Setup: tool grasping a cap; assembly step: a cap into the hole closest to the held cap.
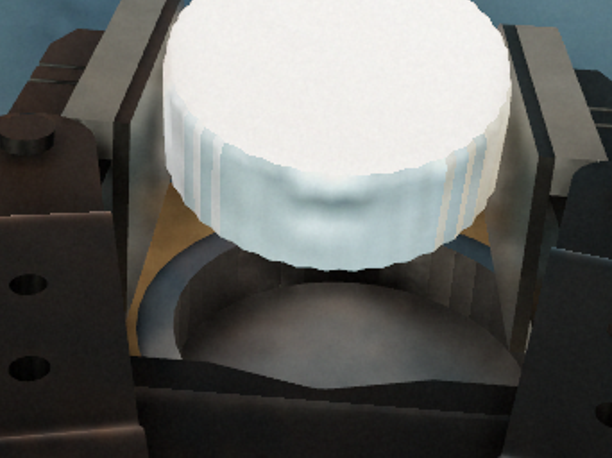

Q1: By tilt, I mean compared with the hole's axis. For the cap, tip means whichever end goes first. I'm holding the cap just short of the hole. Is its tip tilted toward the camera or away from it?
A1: Away from the camera.
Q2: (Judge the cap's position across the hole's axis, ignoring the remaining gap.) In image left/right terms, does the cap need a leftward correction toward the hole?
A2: No
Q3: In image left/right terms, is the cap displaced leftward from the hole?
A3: Yes
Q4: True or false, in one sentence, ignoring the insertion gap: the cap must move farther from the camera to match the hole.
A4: False, it must not move farther from the camera.
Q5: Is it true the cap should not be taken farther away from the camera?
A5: Yes
